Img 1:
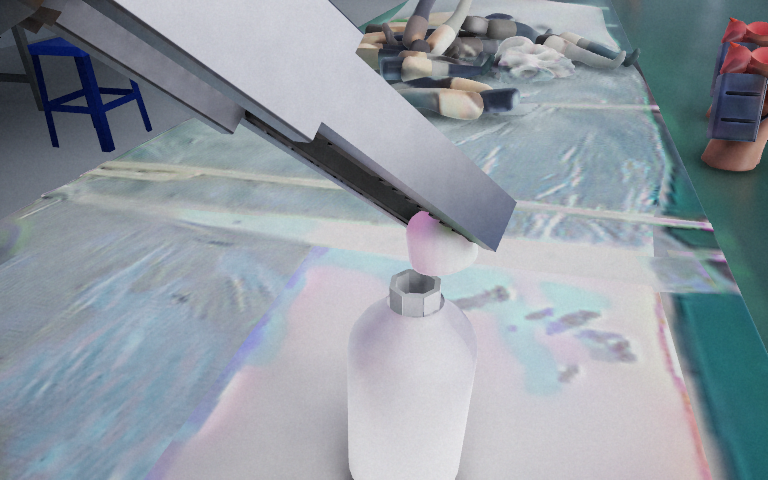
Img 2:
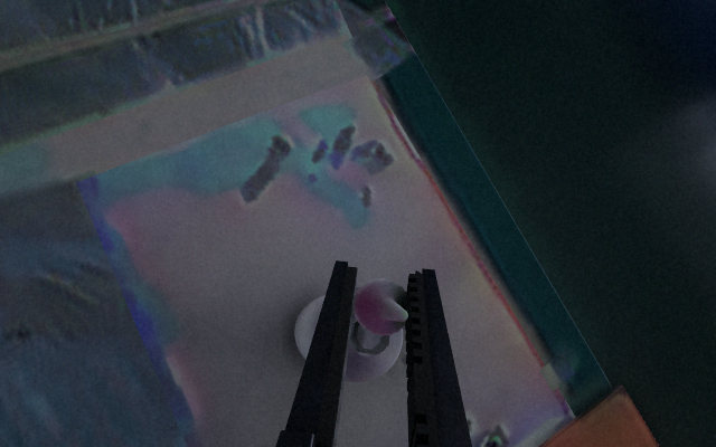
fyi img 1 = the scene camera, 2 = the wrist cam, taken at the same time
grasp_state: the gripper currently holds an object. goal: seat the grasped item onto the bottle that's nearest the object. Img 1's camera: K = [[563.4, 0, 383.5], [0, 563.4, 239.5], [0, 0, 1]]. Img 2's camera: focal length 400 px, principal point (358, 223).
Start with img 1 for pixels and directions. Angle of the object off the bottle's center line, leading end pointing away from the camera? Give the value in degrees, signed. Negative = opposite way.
+3

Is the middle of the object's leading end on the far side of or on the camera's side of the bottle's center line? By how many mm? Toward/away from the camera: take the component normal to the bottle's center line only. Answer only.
Far side, 6.0 mm

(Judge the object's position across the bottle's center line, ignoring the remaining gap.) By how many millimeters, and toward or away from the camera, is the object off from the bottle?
6.0 mm away from the camera.

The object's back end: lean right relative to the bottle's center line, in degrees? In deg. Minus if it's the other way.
-8

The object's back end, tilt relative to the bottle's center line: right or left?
Left

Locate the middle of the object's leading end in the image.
(443, 259)

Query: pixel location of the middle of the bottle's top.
(415, 283)

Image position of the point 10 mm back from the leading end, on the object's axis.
(438, 224)

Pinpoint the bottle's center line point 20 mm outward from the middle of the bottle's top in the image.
(415, 207)

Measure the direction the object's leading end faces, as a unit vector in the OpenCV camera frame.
[0.17, 0.83, 0.53]

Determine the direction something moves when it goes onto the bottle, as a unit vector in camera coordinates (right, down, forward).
[0.02, 0.87, 0.50]

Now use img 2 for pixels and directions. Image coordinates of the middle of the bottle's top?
(371, 334)

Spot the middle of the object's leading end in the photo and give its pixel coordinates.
(378, 305)

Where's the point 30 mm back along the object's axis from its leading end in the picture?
(396, 313)

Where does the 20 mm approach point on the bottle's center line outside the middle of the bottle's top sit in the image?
(387, 334)

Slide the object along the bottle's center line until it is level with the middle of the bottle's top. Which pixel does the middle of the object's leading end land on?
(376, 305)

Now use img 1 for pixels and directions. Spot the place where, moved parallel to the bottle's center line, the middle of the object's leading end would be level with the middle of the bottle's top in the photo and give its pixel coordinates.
(443, 270)

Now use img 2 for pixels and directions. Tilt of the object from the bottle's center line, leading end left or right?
Right

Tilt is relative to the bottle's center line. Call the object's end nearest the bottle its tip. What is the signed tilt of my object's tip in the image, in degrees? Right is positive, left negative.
5°
